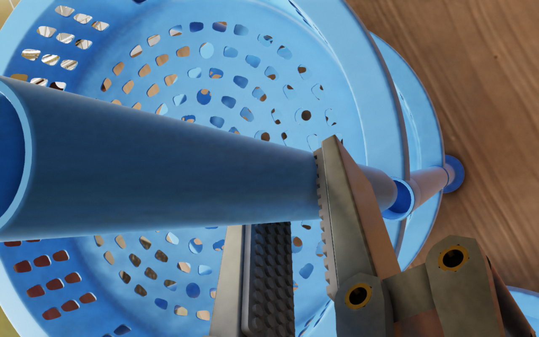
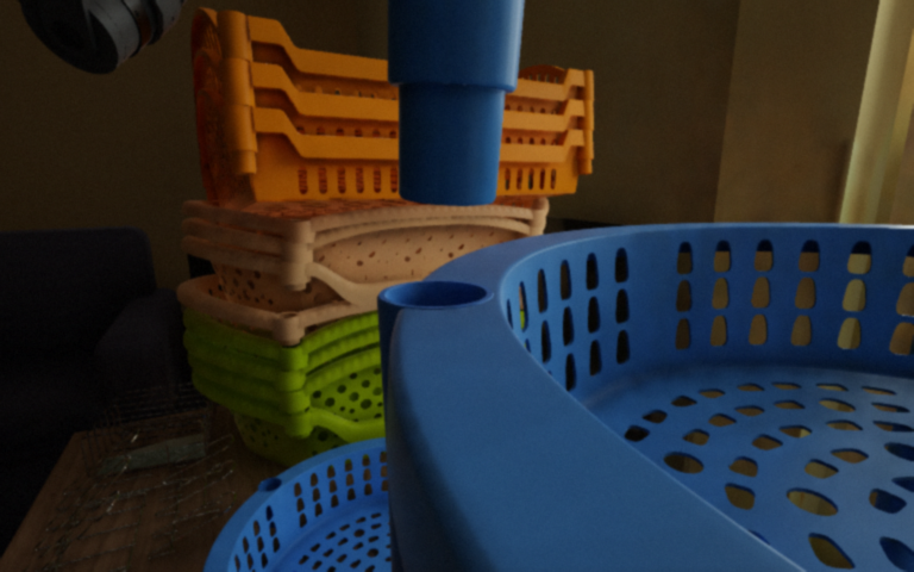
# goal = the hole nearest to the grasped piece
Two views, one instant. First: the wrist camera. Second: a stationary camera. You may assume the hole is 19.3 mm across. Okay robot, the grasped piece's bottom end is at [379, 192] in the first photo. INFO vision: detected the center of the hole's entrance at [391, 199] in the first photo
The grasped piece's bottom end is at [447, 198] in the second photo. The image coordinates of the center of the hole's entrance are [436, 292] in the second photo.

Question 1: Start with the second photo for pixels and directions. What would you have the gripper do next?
Swing the grasped piece's tail end 3° left and 5° farther from the camera, pivoting on its leading end. Move the grasped piece 2.3 mm left and 4.8 mm farther from the camera. Then push it straight in.
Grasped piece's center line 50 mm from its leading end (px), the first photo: [348, 189]
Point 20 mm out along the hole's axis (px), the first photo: [384, 202]
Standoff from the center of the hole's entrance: 18.4 mm
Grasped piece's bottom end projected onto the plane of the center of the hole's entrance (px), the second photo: [448, 298]
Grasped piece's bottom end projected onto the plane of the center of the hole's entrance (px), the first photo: [386, 189]
